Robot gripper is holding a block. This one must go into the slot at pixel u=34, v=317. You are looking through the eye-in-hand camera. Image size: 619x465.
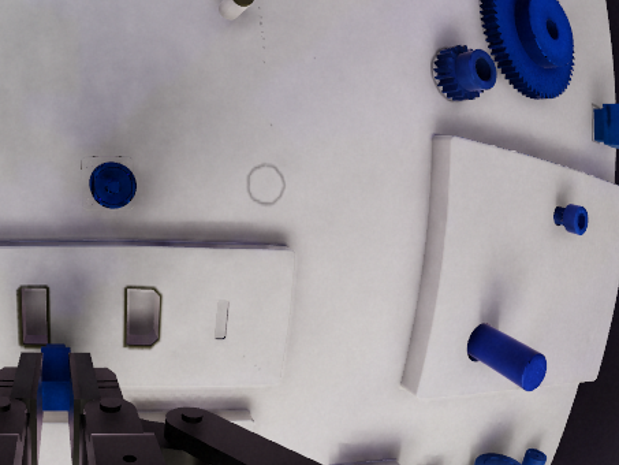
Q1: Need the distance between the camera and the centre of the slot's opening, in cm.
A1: 17.1 cm
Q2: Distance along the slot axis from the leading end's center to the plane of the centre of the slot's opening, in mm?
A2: 3.9 mm
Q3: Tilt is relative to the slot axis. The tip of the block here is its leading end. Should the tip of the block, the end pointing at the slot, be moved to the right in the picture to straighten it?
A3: Yes
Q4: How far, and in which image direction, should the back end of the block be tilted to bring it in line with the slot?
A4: 3° to the left
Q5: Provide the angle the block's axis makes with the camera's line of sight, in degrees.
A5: 18°
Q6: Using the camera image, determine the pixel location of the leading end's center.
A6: (56, 368)
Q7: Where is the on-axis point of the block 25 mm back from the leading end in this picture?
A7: (57, 394)
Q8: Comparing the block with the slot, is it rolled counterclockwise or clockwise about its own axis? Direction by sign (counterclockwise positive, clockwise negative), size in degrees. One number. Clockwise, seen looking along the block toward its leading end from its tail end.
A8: 1
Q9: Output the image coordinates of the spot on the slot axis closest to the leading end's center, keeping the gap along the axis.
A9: (33, 320)
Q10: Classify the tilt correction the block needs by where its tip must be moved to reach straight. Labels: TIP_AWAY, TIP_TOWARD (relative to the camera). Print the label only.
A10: TIP_TOWARD
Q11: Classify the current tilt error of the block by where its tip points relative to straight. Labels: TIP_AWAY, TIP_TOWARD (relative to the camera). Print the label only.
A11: TIP_AWAY
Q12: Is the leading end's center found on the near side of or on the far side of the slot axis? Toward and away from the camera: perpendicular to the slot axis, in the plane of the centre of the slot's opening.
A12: far side
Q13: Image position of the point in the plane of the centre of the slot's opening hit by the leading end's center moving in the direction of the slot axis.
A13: (57, 364)
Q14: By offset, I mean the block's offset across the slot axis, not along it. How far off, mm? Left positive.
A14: -11.3 mm
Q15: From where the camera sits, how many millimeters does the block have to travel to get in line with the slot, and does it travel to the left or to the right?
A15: 11.3 mm, to the left
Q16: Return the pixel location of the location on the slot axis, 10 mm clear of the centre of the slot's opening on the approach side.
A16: (31, 326)
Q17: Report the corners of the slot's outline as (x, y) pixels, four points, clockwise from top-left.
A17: (20, 288), (45, 288), (47, 345), (23, 345)
